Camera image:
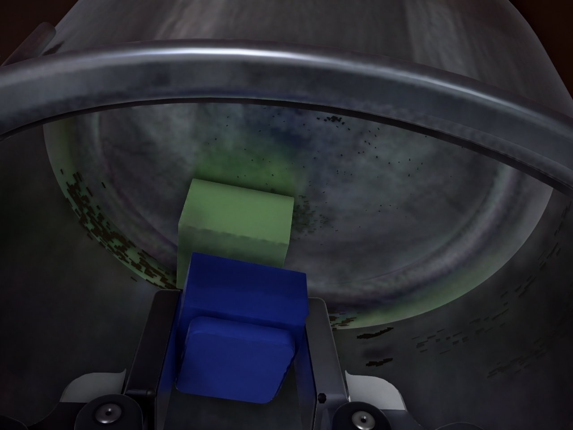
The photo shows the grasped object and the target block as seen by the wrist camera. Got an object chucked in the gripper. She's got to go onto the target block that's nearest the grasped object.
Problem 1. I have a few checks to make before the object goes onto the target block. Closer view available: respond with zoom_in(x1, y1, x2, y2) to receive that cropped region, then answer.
zoom_in(100, 170, 360, 430)
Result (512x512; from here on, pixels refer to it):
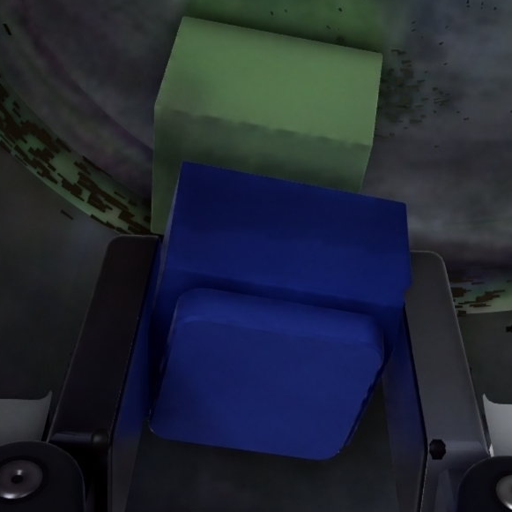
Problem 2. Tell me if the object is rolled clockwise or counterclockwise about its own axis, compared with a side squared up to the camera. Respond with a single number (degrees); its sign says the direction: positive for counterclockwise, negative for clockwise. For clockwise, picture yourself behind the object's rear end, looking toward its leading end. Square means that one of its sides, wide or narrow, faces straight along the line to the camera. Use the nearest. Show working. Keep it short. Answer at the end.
Across its leading end, its midline runs from [163, 237] to [375, 274]
Square to the camera, that would run from [162, 250] to [378, 262]
So it's rolled about 10° clockwise
Answer: -10
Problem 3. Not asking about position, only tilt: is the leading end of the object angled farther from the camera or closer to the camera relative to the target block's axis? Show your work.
Leading end at [271, 256]
20 mm back along its center line: [263, 371]
If it were straight, that would be at [248, 380]
The difference has a component of 9.9 px closer to the camera
At about 3.75 px/mm, that's 9.9 / 3.75 = 2.6 mm
Its rear end leans asin(2.6 / 20) = 7° that way, so its leading end points farther from the camera
Answer: farther
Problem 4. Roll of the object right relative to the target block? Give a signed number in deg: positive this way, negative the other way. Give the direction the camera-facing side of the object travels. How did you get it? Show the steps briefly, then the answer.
Across its leading end, its midline runs from [163, 237] to [375, 274]
Matched to the target block, that would run from [162, 245] to [377, 267]
So it's rolled about 6° right
Answer: +6
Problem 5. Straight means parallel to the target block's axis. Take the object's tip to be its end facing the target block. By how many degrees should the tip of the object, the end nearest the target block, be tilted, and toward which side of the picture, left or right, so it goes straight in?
5° to the right
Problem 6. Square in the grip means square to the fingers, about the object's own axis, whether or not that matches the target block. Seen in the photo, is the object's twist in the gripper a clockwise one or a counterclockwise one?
It's a clockwise twist.
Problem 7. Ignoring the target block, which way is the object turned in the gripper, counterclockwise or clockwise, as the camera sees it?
It's turned clockwise in the gripper.
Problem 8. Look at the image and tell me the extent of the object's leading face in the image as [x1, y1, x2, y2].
[147, 158, 406, 339]
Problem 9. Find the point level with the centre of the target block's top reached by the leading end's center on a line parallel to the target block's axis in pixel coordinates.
[282, 197]
